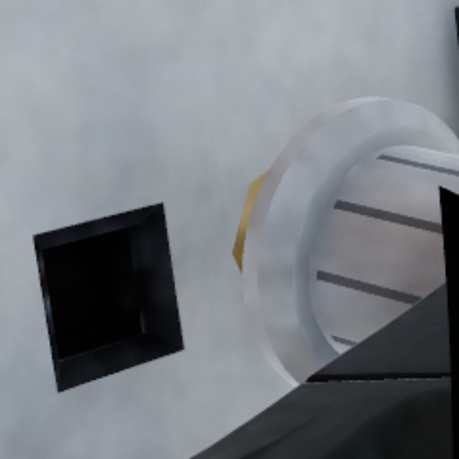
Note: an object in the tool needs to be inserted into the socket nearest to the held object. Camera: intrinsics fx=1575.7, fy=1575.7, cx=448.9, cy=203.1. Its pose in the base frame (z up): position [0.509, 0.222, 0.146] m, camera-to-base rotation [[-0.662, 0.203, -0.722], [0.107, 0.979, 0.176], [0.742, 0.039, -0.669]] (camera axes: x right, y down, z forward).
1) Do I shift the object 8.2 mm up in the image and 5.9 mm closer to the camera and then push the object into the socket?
Not yet. That move goes the wrong way. Tilt the object's tail end 7 deg up in the image, pivoting on its leading end. Roll it 22 deg counterclockwise, as seen from its tail end. Move the object 8.2 mm down in the image and 5.9 mm closer to the camera. Then slide it straight in.

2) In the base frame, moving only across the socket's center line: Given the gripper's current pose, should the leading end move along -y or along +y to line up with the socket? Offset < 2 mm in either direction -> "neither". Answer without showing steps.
+y

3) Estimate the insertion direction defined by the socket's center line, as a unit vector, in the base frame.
[0.00, 0.00, -1.00]

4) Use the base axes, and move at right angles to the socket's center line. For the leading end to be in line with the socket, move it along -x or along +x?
+x

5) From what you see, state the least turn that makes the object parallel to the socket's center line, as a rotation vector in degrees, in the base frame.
[6, -2, 0]

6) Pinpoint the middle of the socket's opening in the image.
[112, 295]

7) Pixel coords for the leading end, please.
[267, 225]

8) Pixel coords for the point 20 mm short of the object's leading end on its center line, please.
[417, 262]

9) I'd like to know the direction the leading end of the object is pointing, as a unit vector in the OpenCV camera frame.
[-0.72, -0.15, 0.68]

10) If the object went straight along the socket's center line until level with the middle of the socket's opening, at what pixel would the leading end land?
[169, 217]

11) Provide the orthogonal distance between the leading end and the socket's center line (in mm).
10.1 mm
